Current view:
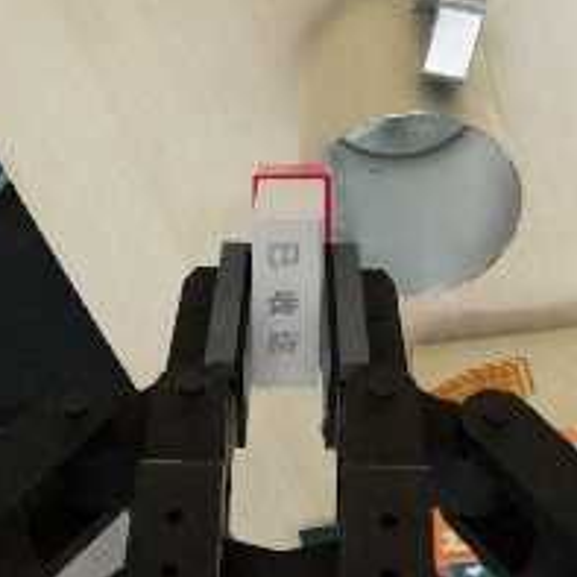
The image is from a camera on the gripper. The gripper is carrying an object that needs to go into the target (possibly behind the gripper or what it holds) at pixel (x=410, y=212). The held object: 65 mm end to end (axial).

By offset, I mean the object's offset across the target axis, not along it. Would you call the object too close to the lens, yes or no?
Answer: Yes

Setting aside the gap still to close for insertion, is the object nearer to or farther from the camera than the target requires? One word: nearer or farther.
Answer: nearer

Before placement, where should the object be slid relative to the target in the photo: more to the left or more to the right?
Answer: It should be slid more to the right.

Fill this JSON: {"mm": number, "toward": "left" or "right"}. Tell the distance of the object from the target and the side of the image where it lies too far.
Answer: {"mm": 31, "toward": "left"}

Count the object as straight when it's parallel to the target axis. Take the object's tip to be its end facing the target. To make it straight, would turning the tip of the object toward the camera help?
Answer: Yes

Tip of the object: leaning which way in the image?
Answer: Left

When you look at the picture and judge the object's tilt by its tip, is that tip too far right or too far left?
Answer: The tip is too far left.

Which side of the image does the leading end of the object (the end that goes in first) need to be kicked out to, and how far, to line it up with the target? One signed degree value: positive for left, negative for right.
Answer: -3°
